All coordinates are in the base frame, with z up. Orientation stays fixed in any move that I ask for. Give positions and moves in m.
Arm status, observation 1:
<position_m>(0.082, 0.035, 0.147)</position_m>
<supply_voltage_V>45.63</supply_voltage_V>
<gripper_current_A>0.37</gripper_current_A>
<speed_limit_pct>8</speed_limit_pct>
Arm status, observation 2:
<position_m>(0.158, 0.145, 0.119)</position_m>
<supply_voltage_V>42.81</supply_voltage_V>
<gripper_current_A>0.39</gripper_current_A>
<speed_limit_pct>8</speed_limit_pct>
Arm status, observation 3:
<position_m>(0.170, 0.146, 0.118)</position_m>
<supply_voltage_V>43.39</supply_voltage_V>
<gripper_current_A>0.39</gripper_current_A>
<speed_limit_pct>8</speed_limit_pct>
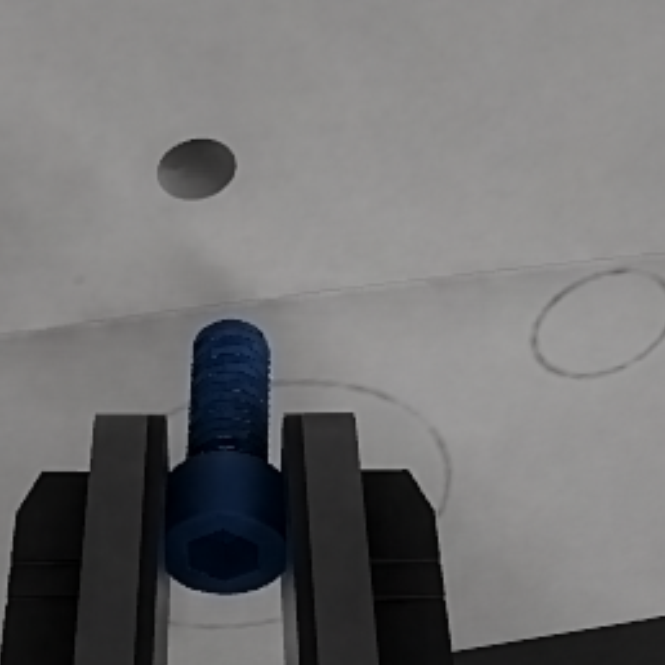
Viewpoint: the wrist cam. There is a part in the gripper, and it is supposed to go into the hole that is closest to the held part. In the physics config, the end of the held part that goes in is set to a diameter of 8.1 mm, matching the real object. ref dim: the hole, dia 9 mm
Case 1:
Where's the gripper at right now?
(0.170, 0.146, 0.118)
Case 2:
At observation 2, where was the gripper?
(0.158, 0.145, 0.119)
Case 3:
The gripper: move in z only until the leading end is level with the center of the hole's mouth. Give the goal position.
(0.170, 0.146, 0.094)
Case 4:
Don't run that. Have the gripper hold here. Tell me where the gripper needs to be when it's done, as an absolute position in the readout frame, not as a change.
(0.170, 0.146, 0.118)
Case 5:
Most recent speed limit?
8%
